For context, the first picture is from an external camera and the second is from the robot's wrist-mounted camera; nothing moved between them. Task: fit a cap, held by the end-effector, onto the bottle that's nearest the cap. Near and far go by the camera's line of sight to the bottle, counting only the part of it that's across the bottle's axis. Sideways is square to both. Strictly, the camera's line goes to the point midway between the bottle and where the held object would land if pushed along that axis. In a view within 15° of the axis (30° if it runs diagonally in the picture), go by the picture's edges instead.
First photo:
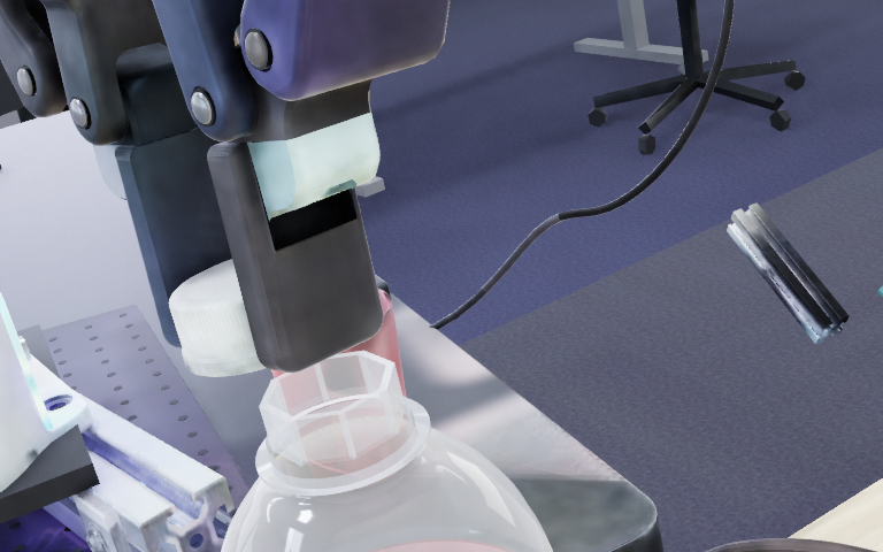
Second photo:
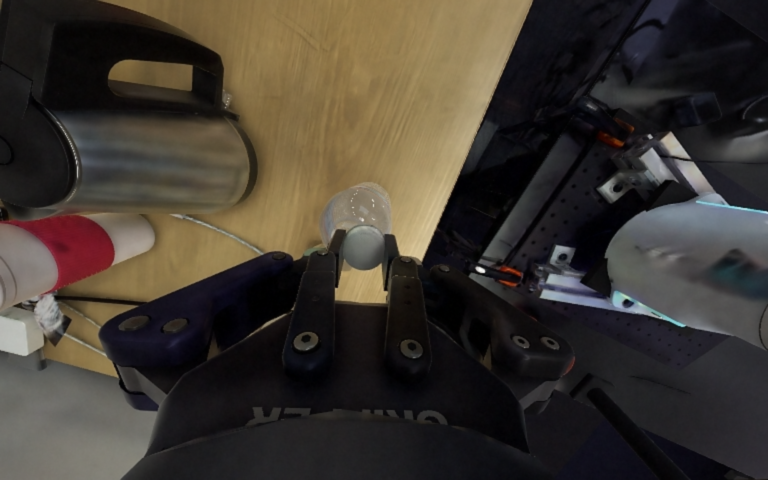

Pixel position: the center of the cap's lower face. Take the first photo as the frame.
(267, 339)

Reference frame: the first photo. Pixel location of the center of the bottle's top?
(327, 384)

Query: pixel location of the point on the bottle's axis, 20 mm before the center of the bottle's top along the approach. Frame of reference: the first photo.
(297, 276)

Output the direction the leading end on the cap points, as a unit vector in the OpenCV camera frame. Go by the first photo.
[0.26, 0.92, 0.30]

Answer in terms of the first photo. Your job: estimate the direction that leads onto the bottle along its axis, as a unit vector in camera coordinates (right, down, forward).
[0.20, 0.90, 0.38]

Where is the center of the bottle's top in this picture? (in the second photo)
(346, 241)

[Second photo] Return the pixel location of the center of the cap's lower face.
(364, 244)

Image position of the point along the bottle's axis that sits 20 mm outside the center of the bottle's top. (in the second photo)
(340, 250)

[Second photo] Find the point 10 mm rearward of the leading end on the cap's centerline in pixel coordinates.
(364, 249)

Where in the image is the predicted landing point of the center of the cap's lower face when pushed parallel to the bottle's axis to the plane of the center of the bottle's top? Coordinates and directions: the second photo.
(365, 241)

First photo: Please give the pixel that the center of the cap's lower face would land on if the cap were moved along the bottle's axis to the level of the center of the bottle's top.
(276, 370)

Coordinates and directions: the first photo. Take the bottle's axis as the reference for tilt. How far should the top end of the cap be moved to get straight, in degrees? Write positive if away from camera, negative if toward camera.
-5°

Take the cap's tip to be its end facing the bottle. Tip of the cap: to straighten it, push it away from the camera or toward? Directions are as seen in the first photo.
Away

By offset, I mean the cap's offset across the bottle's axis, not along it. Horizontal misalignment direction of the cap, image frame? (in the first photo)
left

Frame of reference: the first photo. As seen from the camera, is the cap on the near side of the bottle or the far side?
far

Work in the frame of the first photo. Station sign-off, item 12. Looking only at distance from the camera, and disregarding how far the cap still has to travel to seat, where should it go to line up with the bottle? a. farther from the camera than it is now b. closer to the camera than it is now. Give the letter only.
b
